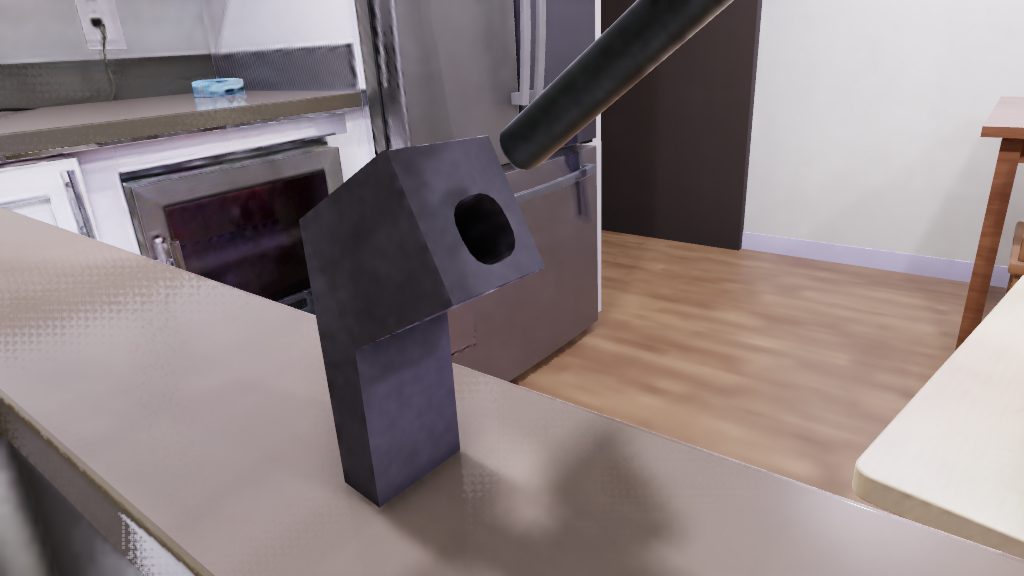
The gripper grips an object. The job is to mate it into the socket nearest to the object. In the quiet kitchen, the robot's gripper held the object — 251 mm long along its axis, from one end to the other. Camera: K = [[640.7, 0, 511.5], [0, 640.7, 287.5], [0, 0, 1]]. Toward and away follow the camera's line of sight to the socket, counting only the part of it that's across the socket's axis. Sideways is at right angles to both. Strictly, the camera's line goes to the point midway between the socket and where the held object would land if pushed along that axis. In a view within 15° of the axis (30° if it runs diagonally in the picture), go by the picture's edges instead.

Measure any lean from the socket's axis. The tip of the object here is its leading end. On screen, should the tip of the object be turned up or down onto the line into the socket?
up
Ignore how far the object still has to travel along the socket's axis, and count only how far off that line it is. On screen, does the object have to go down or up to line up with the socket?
Down
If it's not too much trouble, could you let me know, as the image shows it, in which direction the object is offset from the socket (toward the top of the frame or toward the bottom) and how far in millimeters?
Toward the top of the frame, 8.3 mm
